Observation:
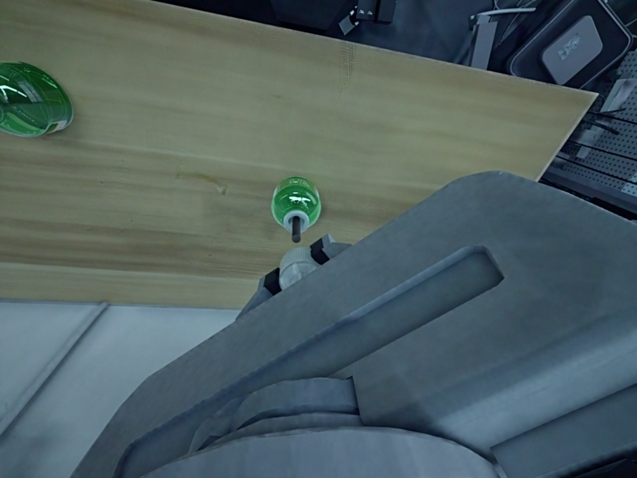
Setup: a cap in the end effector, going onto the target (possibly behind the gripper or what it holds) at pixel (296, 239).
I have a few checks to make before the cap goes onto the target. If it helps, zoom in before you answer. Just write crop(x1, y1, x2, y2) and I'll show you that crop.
crop(250, 210, 350, 310)
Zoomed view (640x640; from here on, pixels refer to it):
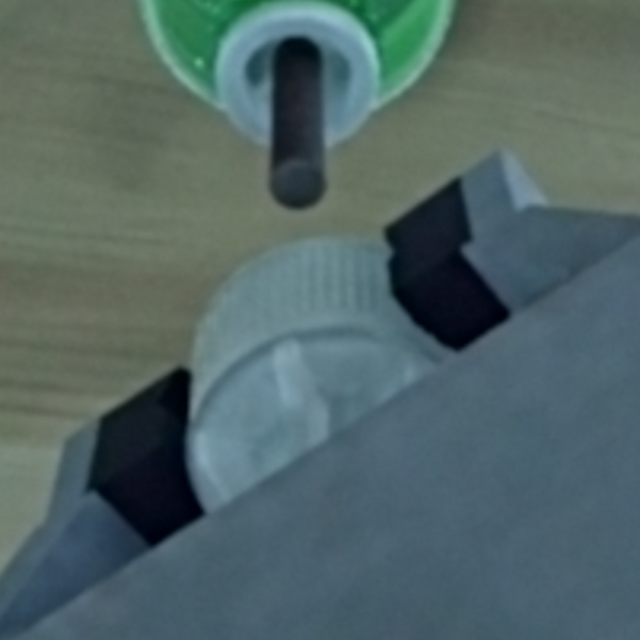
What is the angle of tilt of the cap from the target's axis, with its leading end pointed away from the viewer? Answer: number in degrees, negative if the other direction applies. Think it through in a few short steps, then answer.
If it were straight, the cap would be seen about 40° from end-on
It's seen about 31° from end-on
Its rear end leans 40 - 31 = 9° toward the viewer, so its leading end points away from the viewer
Answer: 9
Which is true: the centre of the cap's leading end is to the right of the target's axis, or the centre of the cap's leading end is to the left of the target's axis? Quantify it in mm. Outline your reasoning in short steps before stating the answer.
Leading end at [333, 358], target at [298, 188]
Gap along the axis ≈ 27.5 mm
Pushed straight on, it lands at [329, 208]
Its miss has a component of 31.1 px to the right
Scale that way ≈ 8.52 px/mm
Offset = 31.1 / 8.52 = 3.7 mm
Answer: right, 3.7 mm
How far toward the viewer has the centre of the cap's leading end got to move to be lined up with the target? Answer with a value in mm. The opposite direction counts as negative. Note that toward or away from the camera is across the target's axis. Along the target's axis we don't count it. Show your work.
Leading end at [333, 358], target at [298, 188]
Gap along the axis ≈ 27.5 mm
Pushed straight on, it lands at [329, 208]
Its miss has a component of 20.6 px away from the viewer
Scale that way ≈ 7.02 px/mm
Offset = 20.6 / 7.02 = 2.9 mm
Answer: 2.9
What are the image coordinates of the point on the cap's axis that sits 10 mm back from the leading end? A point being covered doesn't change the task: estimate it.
[335, 411]
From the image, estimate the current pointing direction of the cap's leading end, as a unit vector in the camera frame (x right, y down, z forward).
[-0.08, -0.42, 0.91]
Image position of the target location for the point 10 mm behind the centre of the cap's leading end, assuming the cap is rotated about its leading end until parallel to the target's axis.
[335, 424]
